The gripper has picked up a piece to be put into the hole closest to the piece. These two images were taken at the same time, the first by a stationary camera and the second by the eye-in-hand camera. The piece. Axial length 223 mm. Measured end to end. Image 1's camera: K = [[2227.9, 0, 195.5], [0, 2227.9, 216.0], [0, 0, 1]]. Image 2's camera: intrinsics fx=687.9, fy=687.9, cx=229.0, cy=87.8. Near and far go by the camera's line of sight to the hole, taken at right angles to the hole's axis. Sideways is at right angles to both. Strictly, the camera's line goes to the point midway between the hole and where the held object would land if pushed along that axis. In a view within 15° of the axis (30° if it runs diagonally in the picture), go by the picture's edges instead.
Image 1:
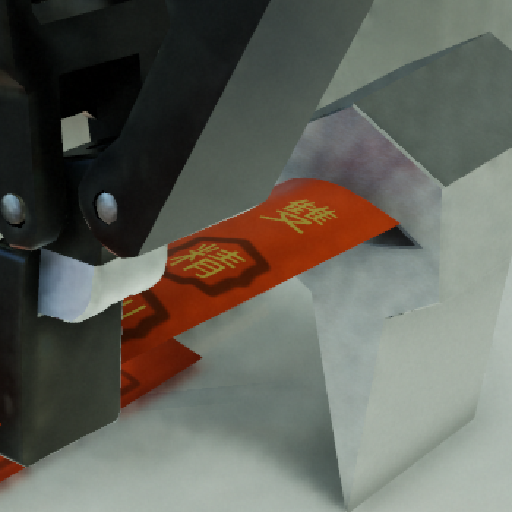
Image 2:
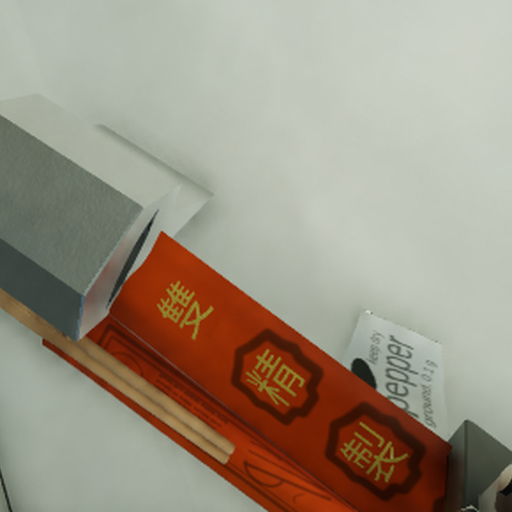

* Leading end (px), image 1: (345, 199)
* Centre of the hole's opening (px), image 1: (350, 219)
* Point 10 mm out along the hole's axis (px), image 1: (320, 237)
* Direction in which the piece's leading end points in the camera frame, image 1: [0.66, -0.30, 0.69]
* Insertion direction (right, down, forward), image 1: [0.62, -0.34, 0.71]
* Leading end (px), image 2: (132, 271)
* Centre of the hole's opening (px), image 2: (131, 260)
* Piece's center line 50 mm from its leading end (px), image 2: (299, 400)
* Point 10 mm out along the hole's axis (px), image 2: (163, 281)
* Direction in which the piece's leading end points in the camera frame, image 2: [-0.81, -0.54, 0.23]
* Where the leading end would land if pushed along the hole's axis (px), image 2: (122, 265)
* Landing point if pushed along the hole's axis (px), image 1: (354, 194)
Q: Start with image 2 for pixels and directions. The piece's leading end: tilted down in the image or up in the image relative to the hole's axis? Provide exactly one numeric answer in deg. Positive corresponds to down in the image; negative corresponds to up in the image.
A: -3
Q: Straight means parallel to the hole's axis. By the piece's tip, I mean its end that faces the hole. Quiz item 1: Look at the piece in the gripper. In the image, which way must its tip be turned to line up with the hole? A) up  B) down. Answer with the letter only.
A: B
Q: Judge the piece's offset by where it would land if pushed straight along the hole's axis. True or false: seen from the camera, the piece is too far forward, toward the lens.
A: True
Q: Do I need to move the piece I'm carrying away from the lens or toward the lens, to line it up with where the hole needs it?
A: I need to move it away from the lens.
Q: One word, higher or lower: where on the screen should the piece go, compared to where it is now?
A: higher
